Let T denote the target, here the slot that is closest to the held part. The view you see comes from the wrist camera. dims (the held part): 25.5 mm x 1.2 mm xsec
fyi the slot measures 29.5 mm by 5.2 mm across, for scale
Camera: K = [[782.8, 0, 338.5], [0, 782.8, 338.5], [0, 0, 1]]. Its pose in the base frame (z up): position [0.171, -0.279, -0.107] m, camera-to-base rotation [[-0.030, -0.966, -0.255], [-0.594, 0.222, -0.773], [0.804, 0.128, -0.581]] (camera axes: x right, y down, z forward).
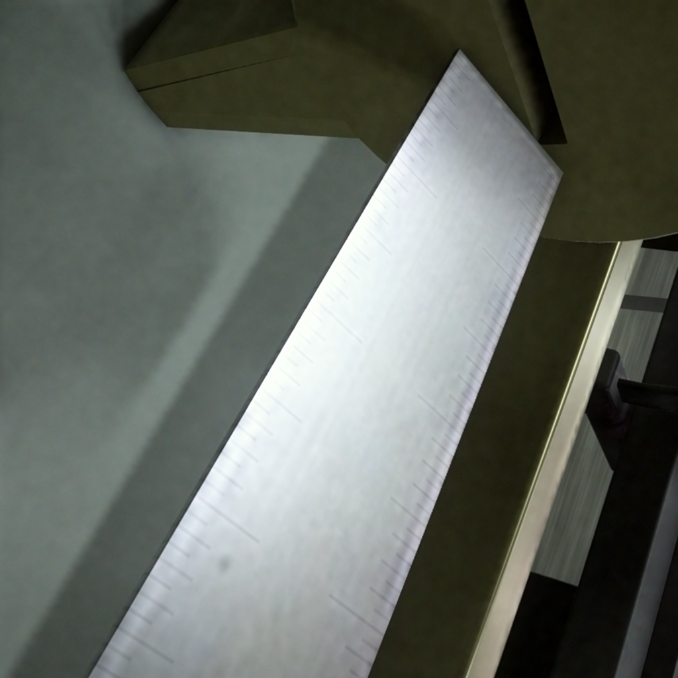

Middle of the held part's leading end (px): (510, 114)
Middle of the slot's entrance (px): (529, 71)
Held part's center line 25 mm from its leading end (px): (458, 222)
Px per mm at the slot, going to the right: 6.8
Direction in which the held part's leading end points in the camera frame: [0.40, -0.73, 0.55]
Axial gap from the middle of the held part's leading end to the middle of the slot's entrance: 5.2 mm
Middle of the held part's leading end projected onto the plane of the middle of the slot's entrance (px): (521, 90)
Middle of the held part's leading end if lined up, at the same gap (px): (517, 95)
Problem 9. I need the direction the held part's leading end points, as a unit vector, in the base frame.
[0.56, -0.83, -0.09]
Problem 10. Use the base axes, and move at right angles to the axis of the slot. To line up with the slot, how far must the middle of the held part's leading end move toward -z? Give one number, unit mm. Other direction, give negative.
-2.0
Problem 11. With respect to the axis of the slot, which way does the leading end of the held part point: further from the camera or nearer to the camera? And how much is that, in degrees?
10.0° further
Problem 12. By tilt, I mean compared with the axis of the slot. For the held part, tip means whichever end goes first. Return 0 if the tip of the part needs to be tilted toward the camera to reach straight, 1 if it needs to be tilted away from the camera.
0
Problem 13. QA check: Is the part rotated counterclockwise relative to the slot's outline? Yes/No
Yes
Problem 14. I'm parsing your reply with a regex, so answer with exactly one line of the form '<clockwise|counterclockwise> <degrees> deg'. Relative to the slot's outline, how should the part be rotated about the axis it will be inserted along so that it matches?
clockwise 25.2 deg
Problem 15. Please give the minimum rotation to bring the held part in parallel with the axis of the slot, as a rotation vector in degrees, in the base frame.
[-4, -4, 8]
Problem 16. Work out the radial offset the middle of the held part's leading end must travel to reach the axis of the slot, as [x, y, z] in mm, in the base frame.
[2.5, 2.3, 2.0]
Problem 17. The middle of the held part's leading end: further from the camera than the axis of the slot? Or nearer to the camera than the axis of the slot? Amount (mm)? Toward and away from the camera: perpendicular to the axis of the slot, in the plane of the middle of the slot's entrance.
4.0 mm further
